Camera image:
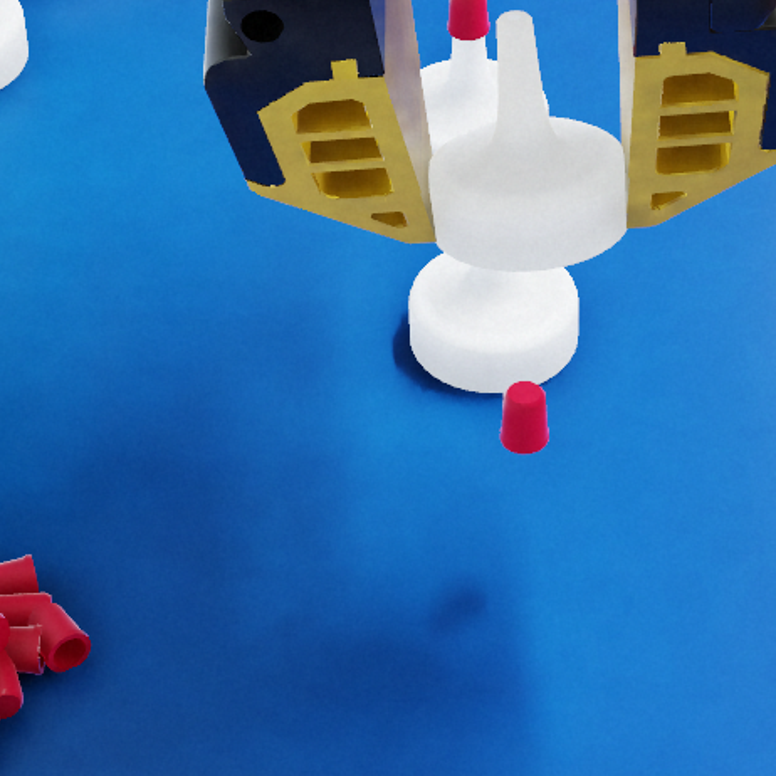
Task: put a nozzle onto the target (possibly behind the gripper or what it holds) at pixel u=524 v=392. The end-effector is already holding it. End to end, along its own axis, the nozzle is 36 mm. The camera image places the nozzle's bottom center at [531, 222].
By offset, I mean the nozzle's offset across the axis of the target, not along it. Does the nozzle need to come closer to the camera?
No.

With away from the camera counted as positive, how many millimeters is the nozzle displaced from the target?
-2.0 mm

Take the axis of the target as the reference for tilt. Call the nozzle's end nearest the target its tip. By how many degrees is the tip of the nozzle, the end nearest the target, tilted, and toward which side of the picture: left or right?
4° to the right

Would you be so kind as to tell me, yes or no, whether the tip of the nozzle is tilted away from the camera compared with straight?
No

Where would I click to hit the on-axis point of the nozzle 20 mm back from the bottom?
[521, 110]

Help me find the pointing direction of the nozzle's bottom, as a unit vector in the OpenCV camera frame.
[0.08, 0.85, 0.52]

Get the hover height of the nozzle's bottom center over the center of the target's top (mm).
38.7

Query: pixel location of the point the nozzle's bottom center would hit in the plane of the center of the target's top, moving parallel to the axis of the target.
[530, 400]
